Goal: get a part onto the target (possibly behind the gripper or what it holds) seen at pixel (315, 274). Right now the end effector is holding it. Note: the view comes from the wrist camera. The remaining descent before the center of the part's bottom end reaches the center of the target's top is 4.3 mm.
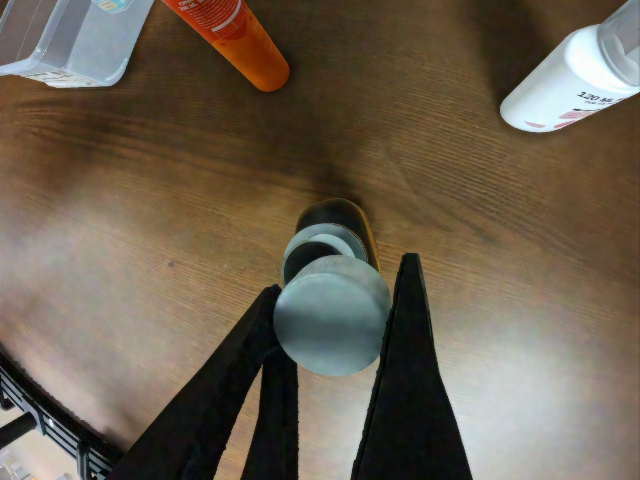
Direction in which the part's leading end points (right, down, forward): [0.24, -0.19, 0.95]
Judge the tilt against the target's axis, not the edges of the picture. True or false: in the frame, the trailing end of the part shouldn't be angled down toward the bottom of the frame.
True
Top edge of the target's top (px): (315, 237)
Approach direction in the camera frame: [0.18, -0.08, 0.98]
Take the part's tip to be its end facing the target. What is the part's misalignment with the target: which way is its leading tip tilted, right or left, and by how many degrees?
Right, 3 degrees
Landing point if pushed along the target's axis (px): (341, 300)
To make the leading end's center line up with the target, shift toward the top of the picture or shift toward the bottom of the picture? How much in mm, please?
7.8 mm up
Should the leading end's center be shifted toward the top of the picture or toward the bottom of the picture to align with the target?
Up
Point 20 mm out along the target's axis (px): (299, 289)
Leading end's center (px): (339, 304)
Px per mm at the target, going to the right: 3.2
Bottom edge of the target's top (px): (315, 309)
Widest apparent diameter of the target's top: 73 px
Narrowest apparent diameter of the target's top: 69 px
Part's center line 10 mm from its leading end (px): (332, 318)
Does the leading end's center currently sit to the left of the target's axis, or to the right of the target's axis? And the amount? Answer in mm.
8.0 mm right
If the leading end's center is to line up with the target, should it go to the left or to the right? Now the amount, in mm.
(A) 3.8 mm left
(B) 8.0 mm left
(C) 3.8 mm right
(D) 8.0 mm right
B
